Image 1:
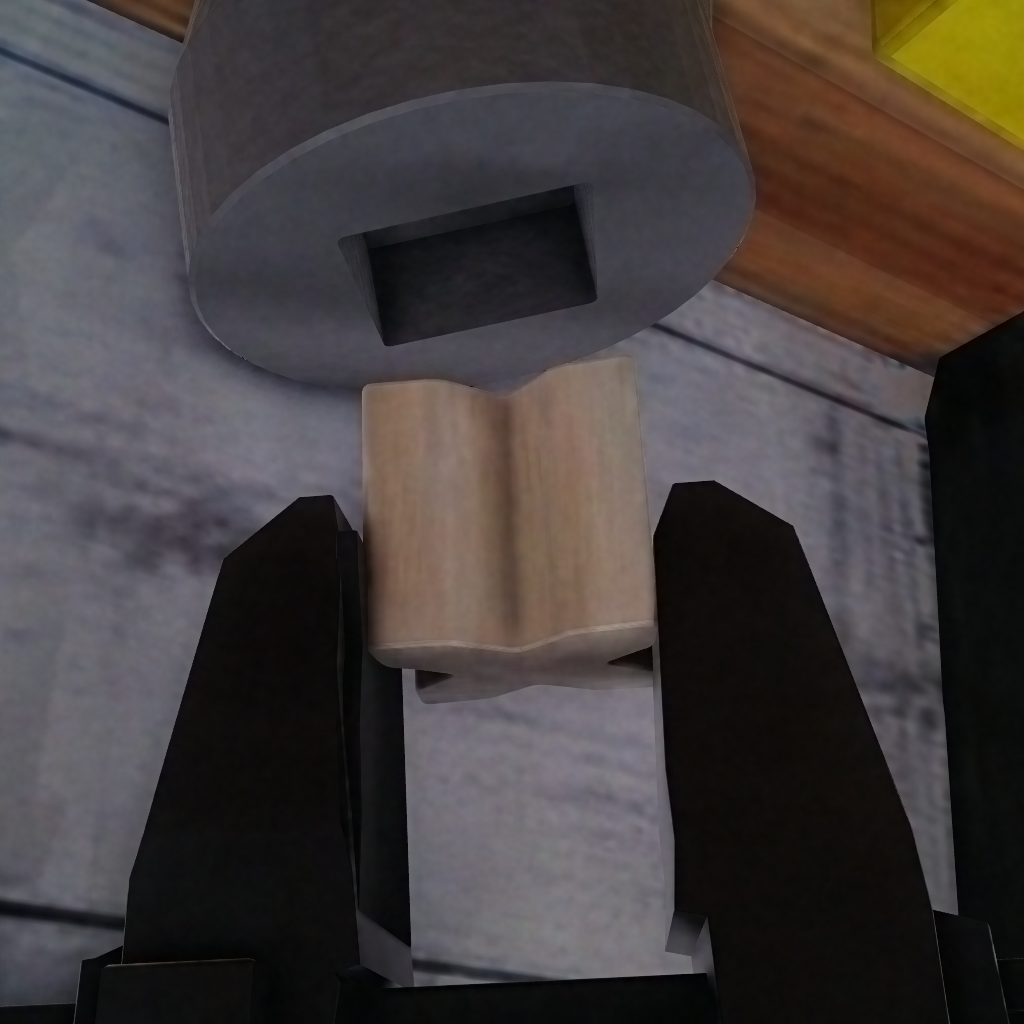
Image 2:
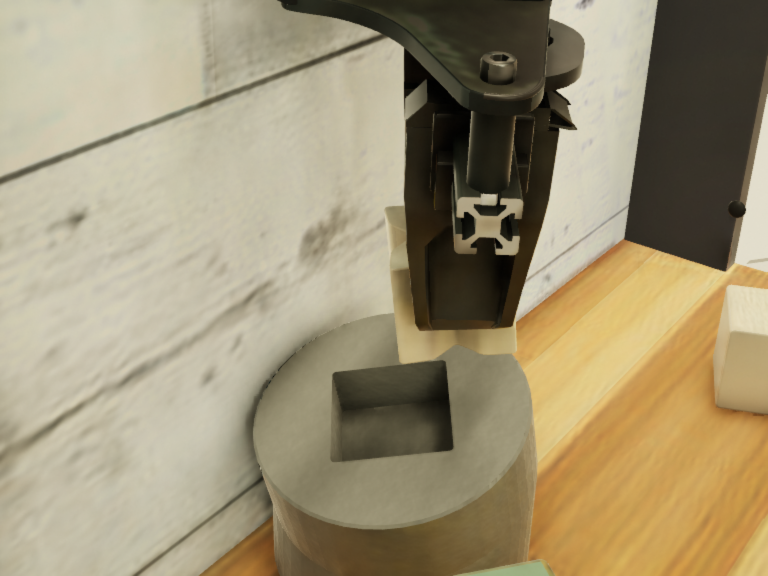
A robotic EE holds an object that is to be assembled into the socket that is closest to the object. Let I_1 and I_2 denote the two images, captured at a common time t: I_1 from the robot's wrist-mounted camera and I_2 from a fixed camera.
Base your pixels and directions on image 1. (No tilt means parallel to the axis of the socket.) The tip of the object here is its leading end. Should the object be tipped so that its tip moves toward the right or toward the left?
Its tip should move toward the left.
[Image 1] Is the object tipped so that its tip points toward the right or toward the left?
Its tip points toward the right.
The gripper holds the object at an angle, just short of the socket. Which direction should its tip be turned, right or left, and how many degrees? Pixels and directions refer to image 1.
Left, 8 degrees
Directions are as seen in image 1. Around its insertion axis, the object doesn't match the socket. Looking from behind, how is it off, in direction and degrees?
Counter-clockwise by 3°
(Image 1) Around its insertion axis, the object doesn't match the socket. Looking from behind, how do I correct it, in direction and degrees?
Clockwise by 3°
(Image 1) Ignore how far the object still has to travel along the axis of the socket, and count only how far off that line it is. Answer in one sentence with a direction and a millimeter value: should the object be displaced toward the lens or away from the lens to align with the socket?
It should be displaced 18 mm away from the lens.
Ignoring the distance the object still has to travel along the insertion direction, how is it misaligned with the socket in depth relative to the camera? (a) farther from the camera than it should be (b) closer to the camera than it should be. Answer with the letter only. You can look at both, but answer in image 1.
b
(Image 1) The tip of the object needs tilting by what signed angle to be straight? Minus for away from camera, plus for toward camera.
+3°
